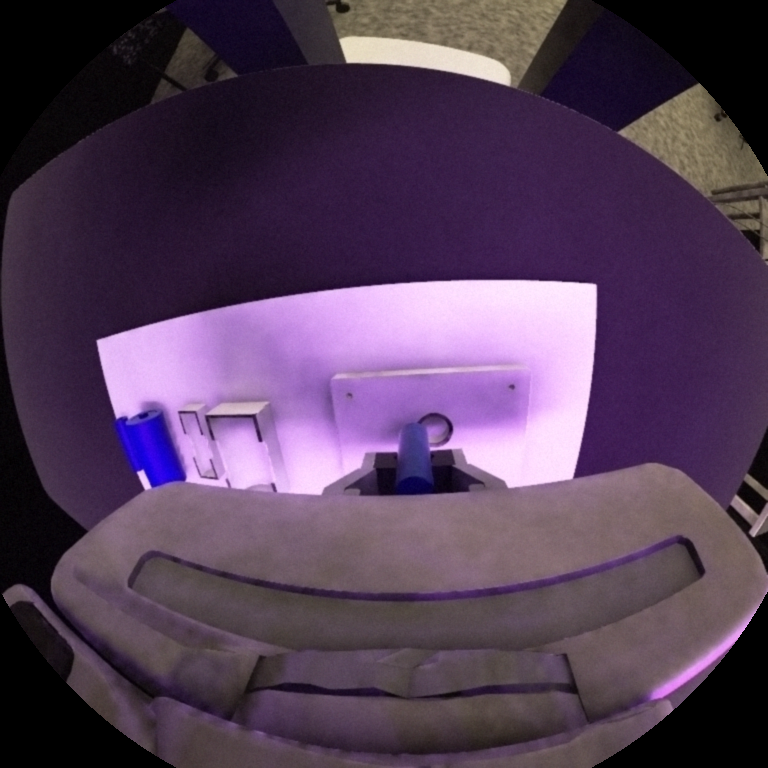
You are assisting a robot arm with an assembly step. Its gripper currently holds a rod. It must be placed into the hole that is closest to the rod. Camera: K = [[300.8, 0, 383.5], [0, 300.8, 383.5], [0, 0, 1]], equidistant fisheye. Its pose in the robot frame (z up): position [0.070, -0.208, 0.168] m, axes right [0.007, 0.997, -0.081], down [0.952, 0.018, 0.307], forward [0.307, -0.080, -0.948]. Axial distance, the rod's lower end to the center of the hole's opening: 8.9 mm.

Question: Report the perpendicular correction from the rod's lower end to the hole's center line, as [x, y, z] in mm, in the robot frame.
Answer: [1.5, 11.6, 0.0]
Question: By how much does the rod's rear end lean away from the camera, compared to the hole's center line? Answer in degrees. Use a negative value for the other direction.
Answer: 0
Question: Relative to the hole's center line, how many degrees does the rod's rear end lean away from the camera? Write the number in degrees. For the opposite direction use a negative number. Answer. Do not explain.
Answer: 0
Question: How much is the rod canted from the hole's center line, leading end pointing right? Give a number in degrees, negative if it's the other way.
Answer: 0
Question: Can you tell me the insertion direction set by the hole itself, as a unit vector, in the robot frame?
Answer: [0.00, 0.00, -1.00]
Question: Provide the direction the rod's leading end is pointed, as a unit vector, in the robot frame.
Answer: [-0.01, 0.00, -1.00]
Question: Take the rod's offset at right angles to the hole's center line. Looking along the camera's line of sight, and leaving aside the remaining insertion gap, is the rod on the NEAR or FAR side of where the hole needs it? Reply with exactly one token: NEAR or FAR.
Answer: NEAR
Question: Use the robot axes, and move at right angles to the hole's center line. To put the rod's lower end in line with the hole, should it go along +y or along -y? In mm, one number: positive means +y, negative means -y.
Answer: 12
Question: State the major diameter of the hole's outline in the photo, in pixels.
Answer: 30 px
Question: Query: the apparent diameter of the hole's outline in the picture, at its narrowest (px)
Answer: 27 px
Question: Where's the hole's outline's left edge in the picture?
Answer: x=418, y=432
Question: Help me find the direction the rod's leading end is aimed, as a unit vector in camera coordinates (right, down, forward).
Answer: [0.08, -0.31, 0.95]
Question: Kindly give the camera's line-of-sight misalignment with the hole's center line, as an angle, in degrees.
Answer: 27°
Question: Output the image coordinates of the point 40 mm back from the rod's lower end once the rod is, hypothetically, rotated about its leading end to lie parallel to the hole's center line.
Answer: x=414, y=479
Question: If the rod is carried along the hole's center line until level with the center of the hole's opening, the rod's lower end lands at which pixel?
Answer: x=413, y=428
